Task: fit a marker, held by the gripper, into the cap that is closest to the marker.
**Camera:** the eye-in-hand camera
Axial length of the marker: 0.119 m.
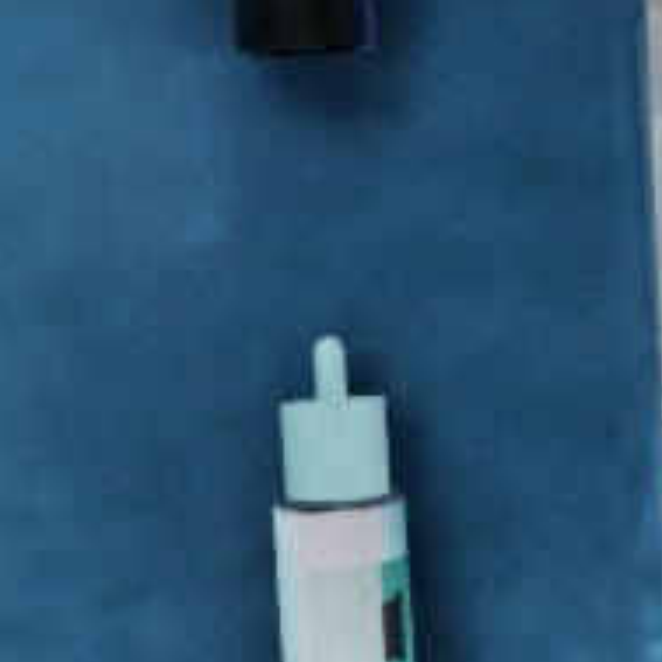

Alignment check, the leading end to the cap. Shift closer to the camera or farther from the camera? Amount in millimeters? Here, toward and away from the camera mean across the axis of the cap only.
Hard to tell from this view: probably between 19.0 mm closer and 10.0 mm farther. I'd look again from closer, or from another side.

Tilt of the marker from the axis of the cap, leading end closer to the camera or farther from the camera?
farther

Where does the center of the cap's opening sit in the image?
[304, 51]

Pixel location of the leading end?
[328, 336]

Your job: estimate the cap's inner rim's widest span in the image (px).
120

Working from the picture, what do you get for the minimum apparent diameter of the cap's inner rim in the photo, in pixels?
7

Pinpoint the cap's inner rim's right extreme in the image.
[365, 47]

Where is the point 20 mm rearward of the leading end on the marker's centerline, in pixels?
[338, 500]

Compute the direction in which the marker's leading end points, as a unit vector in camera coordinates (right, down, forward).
[-0.06, -1.00, -0.01]

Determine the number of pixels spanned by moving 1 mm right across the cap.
8.7

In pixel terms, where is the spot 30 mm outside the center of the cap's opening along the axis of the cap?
[323, 307]

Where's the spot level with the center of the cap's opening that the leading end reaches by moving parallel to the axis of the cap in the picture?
[307, 51]
